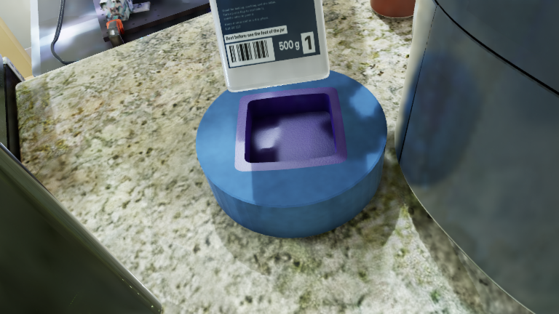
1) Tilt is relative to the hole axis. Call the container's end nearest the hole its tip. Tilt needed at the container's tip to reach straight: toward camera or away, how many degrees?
Away, 32.0°
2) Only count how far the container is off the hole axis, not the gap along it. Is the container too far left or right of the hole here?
left
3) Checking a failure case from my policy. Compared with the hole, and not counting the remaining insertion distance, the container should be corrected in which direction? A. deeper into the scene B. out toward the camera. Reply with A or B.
B
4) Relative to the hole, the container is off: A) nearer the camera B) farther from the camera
B
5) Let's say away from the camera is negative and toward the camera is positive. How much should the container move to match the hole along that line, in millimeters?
+5 mm
